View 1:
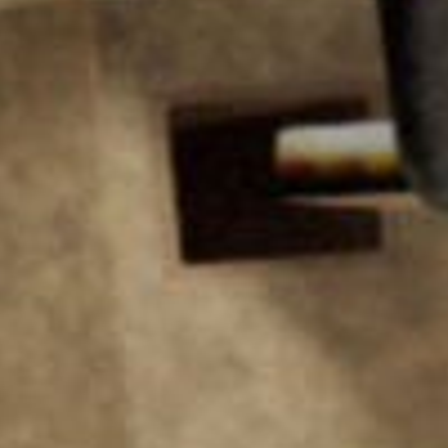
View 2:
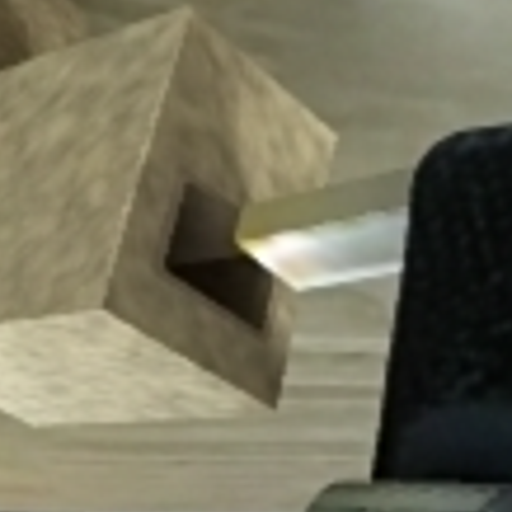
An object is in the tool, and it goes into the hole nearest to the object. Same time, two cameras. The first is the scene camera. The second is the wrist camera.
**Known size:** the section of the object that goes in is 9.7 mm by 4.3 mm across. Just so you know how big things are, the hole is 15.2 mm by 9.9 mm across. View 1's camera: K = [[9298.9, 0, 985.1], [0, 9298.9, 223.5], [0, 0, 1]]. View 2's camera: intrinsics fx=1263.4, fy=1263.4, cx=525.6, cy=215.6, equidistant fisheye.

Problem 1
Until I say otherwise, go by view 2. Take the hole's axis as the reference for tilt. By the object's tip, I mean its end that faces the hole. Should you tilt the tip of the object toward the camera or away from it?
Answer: away

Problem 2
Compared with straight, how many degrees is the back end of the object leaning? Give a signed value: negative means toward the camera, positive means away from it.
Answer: +3°

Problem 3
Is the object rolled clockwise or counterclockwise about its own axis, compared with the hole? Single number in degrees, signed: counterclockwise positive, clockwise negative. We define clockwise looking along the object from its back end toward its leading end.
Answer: -6

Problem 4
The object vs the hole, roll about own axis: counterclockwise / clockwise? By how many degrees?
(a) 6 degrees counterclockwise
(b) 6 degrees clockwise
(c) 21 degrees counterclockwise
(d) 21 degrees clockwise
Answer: b

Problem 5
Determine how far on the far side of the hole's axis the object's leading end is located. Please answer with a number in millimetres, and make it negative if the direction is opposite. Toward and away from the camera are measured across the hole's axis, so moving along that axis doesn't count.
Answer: -0.1

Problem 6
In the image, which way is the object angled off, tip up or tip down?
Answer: Tip down

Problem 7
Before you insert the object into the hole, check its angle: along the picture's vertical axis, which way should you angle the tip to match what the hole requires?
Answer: Up
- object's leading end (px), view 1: [331, 169]
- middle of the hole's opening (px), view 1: [275, 178]
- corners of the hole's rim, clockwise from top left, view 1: [164, 104], [367, 92], [383, 251], [181, 266]
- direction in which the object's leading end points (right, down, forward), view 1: [-0.62, 0.03, 0.78]
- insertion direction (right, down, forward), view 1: [-0.63, 0.10, 0.77]
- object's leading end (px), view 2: [266, 250]
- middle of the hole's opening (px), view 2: [225, 258]
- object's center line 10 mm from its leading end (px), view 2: [349, 232]
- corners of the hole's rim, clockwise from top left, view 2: [187, 179], [281, 248], [262, 333], [162, 268]
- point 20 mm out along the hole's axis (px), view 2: [384, 232]
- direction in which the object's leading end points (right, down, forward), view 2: [-0.88, 0.18, 0.43]
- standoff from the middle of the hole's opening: 5.7 mm
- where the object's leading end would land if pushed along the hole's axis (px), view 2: [224, 257]
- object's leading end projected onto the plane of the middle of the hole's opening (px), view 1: [277, 178]

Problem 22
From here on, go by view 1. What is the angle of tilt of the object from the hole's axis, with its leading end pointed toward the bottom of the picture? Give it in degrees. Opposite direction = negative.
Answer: -4
